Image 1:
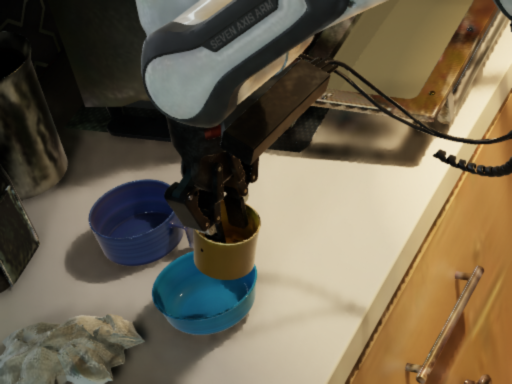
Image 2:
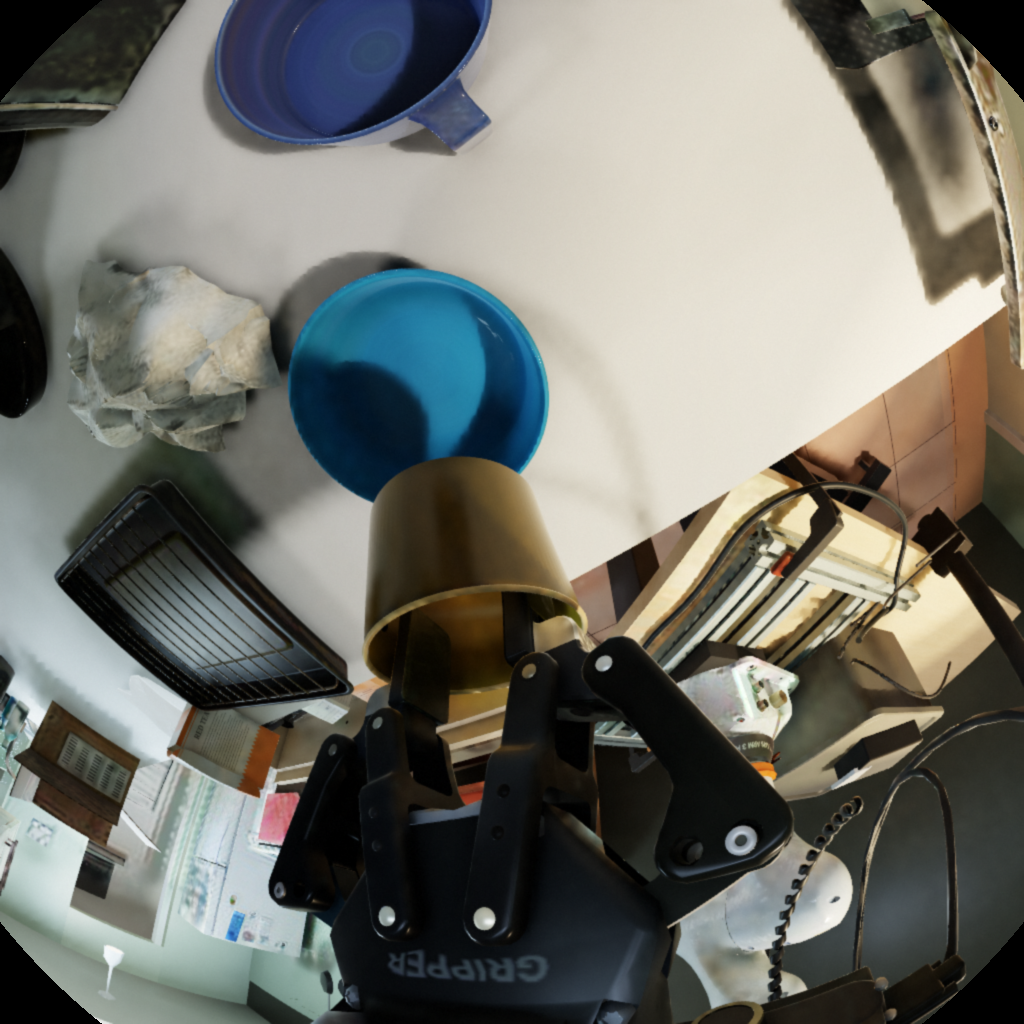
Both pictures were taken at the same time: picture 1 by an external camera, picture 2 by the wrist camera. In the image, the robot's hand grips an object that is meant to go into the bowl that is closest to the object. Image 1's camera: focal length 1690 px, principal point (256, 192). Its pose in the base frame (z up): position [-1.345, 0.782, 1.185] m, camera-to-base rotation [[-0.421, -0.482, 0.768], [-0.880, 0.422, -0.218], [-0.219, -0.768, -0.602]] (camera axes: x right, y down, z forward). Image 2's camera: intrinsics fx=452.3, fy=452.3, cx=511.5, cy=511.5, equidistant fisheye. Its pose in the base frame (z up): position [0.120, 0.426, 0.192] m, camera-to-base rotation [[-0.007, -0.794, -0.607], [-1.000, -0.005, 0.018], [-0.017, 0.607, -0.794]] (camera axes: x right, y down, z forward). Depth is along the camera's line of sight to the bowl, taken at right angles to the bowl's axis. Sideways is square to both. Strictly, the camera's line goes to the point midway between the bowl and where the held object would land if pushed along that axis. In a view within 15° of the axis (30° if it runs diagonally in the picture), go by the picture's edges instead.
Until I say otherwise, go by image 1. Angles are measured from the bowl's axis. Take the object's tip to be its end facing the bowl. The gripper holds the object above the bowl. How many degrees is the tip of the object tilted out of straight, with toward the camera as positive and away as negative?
-7°

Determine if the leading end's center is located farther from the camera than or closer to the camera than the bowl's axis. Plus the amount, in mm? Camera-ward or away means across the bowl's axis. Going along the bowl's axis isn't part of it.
24.3 mm closer

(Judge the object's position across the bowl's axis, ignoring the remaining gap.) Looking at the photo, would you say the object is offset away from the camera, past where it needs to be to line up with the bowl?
No
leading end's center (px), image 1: (224, 259)
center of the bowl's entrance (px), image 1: (204, 282)
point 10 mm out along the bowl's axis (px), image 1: (201, 275)
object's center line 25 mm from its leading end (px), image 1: (225, 242)
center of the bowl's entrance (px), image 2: (411, 405)
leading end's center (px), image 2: (454, 520)
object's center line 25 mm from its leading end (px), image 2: (463, 573)
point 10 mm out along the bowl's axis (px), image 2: (406, 415)
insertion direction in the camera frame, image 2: [0.02, -0.61, 0.79]
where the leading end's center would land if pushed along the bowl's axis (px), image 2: (465, 464)
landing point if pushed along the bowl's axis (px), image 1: (233, 288)
